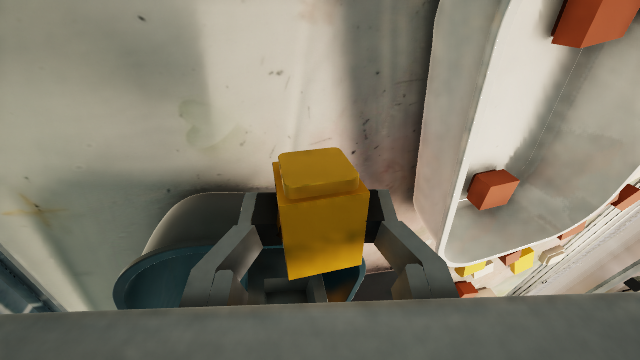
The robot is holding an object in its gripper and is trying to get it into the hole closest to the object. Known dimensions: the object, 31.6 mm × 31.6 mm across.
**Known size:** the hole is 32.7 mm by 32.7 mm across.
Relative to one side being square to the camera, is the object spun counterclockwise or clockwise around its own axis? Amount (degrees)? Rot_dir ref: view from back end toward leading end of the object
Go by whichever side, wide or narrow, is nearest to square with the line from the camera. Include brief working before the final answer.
Across its leading end, its midline runs from (284, 251) to (349, 238)
Square to the camera, that would run from (284, 245) to (350, 243)
So it's rolled about 12° counterclockwise
Answer: counterclockwise, 12°

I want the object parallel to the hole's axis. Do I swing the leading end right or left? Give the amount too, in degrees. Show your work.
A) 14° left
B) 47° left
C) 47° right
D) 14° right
Leading end at (317, 244)
30 mm back along its center line: (316, 192)
If it were straight, that would be at (334, 196)
The difference has a component of 18.6 px left
At about 2.48 px/mm, that's 18.6 / 2.48 = 7.5 mm
Its back end leans asin(7.5 / 30) = 14° that way, so its leading end points right
Answer: A

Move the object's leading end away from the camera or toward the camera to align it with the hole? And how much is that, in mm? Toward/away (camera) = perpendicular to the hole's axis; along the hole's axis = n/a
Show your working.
Leading end at (317, 244), hole at (290, 300)
Gap along the axis ≈ 64.3 mm
Pushed straight in, it lands at (293, 311)
Its miss has a component of 8.6 px toward the camera
Scale that way ≈ 1.59 px/mm
Offset = 8.6 / 1.59 = 5.4 mm
Answer: away, 5.4 mm

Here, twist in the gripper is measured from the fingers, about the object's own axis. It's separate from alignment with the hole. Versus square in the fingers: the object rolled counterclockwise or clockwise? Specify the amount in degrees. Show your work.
Across its leading end, its midline runs from (284, 251) to (349, 238)
Square in the fingers, that would run from (284, 245) to (350, 243)
So it's rolled about 12° counterclockwise
Answer: counterclockwise, 12°

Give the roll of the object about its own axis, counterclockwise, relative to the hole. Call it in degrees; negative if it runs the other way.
1
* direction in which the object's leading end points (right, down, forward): [0.01, 0.85, 0.53]
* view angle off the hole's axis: 29°
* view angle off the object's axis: 43°
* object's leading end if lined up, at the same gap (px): (312, 233)
